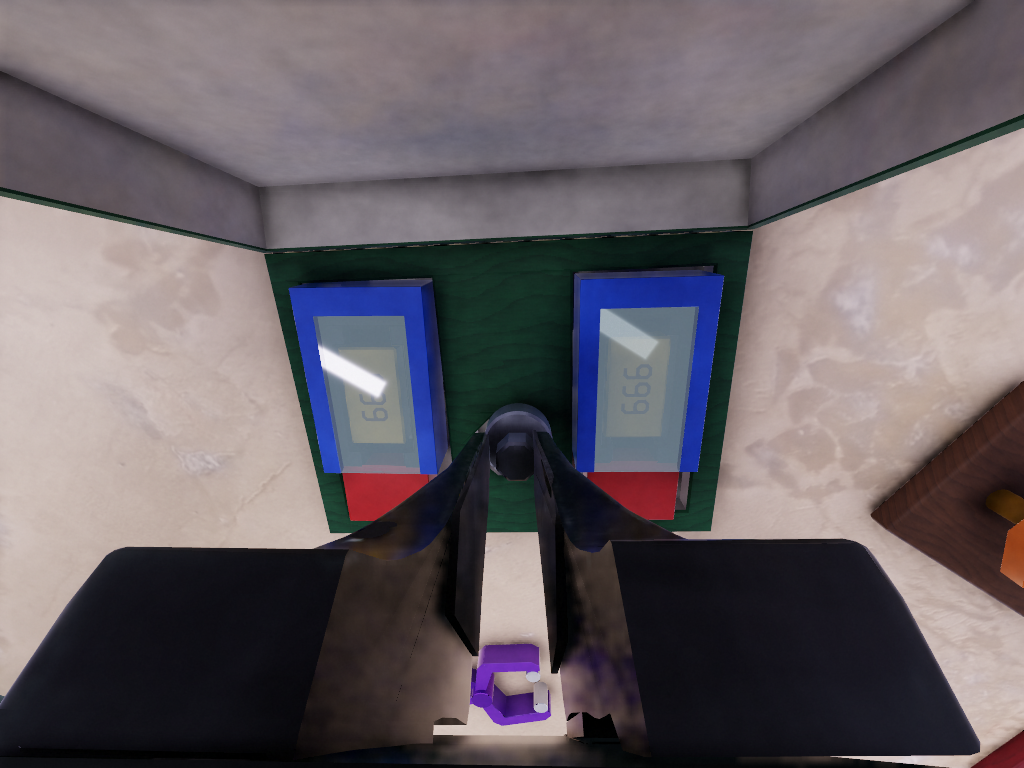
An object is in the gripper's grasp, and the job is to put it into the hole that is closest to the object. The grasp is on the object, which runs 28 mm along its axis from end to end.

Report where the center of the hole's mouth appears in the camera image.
(510, 446)
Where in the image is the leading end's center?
(518, 434)
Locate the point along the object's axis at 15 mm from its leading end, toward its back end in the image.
(517, 448)
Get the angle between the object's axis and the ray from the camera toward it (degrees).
20°
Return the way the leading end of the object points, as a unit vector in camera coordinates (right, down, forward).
[0.03, -0.22, 0.97]
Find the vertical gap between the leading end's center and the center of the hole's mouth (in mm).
5 mm
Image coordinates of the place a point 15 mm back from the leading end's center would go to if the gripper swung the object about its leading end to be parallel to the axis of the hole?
(516, 452)
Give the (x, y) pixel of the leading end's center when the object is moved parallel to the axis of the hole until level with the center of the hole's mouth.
(518, 428)
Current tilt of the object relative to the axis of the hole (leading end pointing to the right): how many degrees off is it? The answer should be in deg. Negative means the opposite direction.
0
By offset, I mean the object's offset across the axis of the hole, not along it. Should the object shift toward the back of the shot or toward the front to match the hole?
Toward the back
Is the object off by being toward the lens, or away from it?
Toward the lens, 8 mm.
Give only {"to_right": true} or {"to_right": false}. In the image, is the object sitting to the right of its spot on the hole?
{"to_right": true}
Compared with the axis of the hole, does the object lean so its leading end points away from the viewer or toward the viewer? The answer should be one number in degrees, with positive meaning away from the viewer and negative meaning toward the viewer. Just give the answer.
7
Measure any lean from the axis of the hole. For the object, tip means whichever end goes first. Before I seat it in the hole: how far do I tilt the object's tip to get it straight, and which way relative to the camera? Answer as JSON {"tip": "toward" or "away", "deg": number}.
{"tip": "toward", "deg": 7}
